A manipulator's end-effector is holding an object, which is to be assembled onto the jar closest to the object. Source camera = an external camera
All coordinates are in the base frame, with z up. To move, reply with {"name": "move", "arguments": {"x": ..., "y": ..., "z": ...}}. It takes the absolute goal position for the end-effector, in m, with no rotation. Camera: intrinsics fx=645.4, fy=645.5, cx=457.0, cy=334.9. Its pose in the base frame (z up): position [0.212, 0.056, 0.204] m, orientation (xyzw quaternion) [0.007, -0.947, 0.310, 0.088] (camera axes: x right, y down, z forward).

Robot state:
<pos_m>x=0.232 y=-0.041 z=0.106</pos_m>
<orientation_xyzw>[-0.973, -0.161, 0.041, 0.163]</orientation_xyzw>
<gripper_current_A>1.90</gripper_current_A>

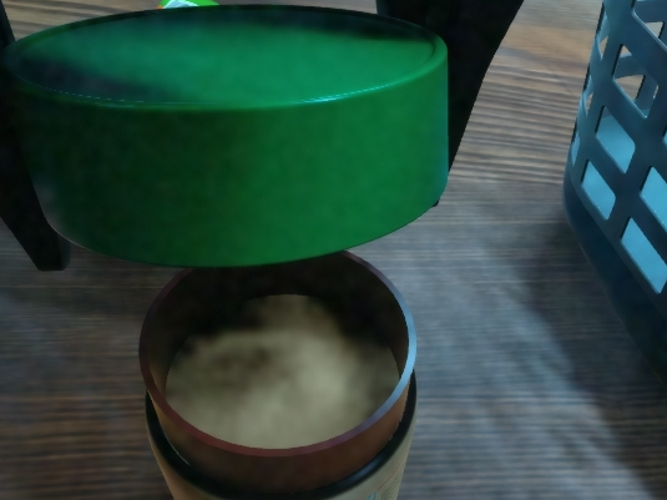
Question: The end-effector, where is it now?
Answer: x=0.232 y=-0.041 z=0.106
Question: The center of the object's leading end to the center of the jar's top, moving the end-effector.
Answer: {"name": "move", "arguments": {"x": 0.229, "y": -0.037, "z": 0.064}}
